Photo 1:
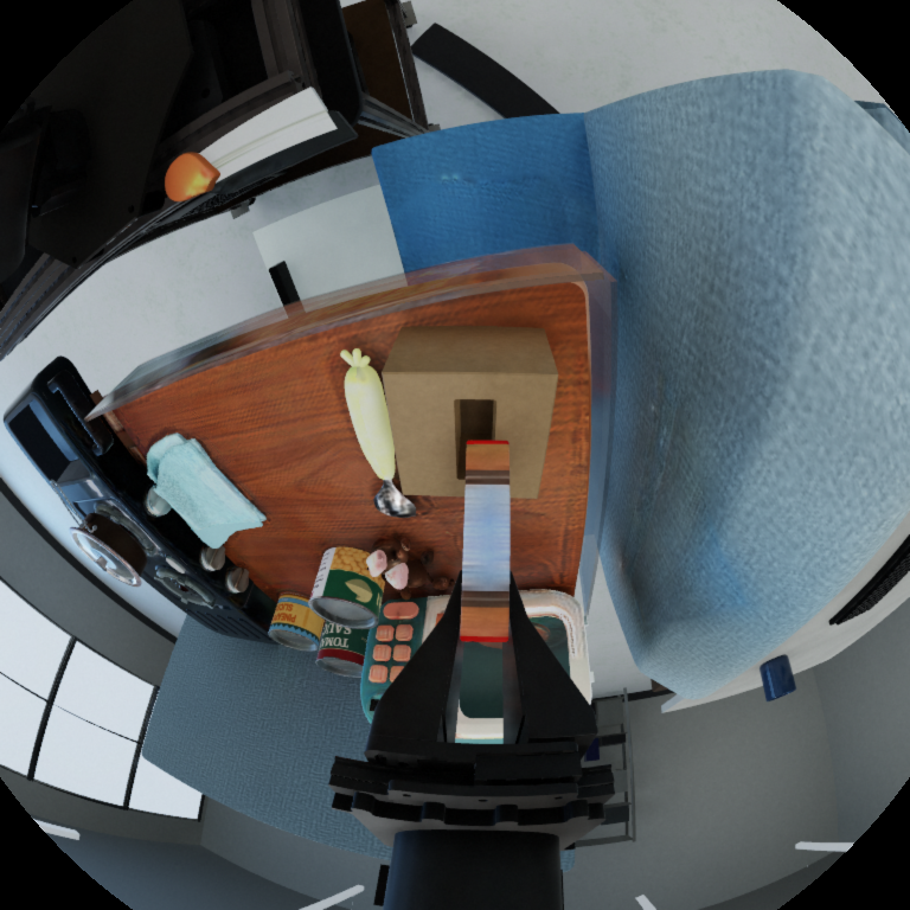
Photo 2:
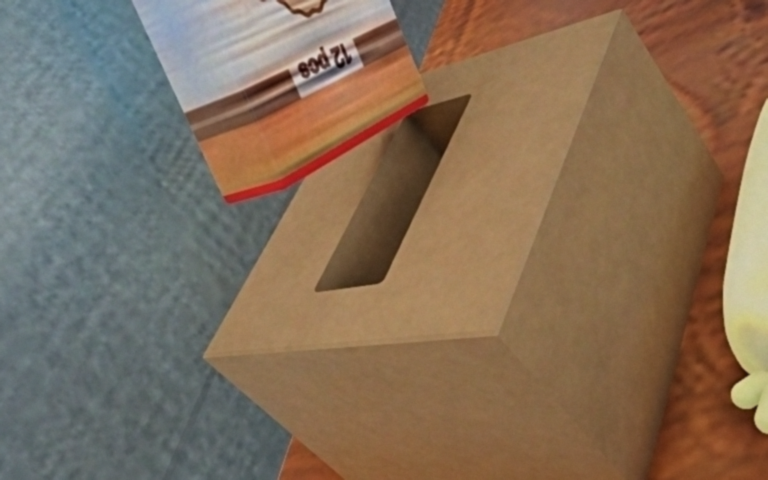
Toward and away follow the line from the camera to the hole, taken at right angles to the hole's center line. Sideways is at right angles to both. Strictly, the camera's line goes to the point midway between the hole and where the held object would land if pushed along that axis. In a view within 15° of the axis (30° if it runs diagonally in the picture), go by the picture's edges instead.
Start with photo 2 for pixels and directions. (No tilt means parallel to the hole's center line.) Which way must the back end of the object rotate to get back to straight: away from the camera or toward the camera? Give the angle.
Toward the camera, 17°

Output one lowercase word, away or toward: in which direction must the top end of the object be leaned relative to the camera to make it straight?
toward

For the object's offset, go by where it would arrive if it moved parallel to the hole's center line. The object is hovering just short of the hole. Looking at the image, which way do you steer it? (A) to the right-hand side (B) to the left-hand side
A

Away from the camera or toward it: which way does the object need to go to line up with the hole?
toward

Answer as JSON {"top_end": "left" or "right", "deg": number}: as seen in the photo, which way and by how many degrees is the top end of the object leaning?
{"top_end": "right", "deg": 18}

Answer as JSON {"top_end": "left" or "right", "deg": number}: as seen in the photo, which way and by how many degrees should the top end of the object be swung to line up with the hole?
{"top_end": "left", "deg": 18}
